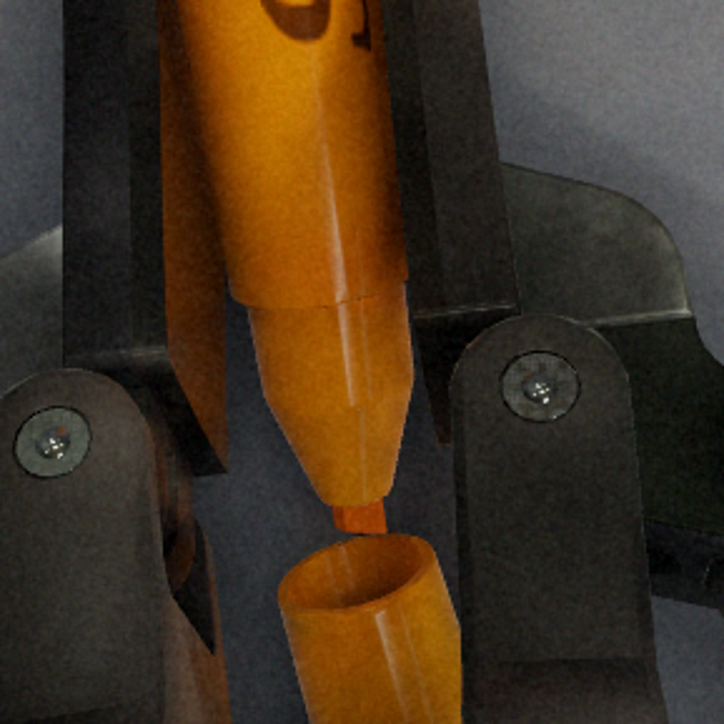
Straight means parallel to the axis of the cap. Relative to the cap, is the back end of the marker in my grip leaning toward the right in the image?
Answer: Yes
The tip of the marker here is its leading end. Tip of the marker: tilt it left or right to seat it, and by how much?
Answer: Right by 7°
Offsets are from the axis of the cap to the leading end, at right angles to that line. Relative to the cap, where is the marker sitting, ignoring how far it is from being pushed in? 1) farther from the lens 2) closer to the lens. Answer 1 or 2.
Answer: 2
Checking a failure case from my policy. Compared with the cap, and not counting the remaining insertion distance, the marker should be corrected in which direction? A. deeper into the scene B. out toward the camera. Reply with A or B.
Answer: A
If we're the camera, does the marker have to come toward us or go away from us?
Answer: away from us
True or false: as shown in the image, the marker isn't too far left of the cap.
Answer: True
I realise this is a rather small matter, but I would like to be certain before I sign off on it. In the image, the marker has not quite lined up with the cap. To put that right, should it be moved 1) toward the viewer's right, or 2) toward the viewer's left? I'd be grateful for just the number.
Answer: 2
